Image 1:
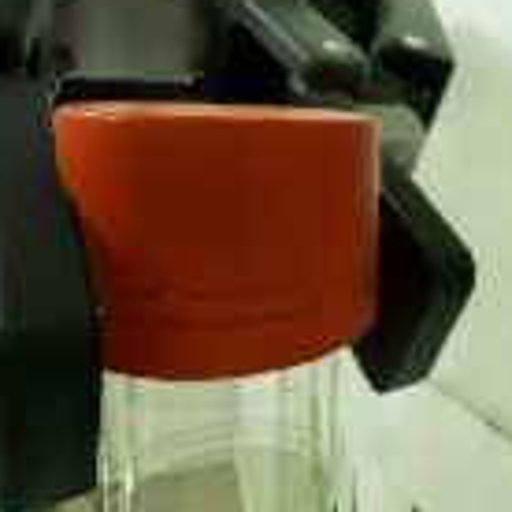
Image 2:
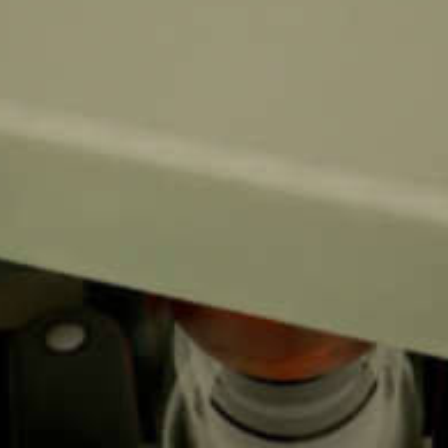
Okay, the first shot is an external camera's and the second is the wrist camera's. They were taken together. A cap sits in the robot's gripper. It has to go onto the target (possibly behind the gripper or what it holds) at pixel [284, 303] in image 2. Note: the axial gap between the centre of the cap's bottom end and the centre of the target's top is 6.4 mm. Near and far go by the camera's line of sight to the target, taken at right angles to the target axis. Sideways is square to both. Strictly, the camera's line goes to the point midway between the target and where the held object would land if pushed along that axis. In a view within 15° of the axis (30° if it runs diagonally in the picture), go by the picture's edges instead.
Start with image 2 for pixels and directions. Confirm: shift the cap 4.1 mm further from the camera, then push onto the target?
Not yet. That move goes the wrong way. Shift the cap 4.1 mm nearer to the camera. Then guide it straight on.
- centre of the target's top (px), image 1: (225, 355)
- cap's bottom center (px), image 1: (233, 314)
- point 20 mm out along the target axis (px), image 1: (224, 187)
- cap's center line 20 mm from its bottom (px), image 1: (232, 133)
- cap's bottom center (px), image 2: (285, 256)
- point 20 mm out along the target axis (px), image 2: (278, 251)
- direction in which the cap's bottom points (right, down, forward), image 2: [0.06, 0.48, 0.88]
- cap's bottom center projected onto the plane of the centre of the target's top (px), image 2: (286, 272)
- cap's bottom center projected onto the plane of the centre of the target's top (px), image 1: (233, 369)
